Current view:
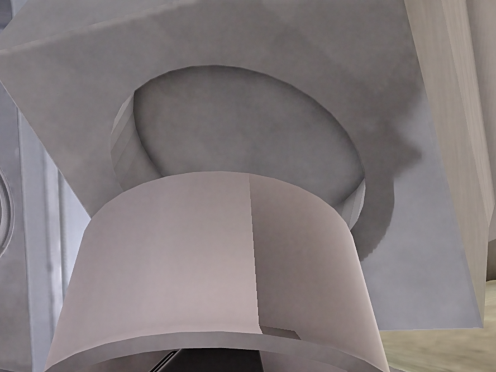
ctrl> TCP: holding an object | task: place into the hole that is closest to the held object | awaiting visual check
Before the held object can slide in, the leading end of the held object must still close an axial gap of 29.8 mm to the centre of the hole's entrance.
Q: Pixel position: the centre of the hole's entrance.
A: (232, 178)
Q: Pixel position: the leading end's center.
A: (216, 261)
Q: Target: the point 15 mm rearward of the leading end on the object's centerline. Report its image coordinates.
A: (216, 324)
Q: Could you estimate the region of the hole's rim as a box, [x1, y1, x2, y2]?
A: [110, 66, 364, 267]
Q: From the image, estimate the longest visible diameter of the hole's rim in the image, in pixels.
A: 262 px
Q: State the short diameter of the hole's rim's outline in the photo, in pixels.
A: 191 px
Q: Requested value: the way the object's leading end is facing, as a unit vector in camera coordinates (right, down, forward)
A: [0.03, -0.83, 0.56]
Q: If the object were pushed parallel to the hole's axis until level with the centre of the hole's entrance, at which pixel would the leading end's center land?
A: (250, 167)
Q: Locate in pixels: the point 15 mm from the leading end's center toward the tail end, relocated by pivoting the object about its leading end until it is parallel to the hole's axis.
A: (196, 317)
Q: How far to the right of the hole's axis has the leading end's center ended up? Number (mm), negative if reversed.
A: +3.0
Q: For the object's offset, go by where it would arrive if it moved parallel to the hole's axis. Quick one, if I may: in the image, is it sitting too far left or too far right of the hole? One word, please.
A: right
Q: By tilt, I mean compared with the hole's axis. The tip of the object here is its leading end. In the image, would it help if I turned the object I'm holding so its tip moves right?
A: Yes
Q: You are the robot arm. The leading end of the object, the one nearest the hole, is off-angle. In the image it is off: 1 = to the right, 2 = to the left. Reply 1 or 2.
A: 2
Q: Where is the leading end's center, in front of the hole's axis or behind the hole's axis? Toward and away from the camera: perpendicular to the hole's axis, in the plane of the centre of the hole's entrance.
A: In front
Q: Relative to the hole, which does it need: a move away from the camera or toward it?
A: away
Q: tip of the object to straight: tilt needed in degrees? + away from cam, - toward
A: +3°
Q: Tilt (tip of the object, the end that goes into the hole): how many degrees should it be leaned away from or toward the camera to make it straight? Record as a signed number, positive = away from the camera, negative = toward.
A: 3°
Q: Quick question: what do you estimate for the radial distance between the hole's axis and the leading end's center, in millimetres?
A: 5.8 mm
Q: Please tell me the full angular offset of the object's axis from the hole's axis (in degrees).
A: 16°
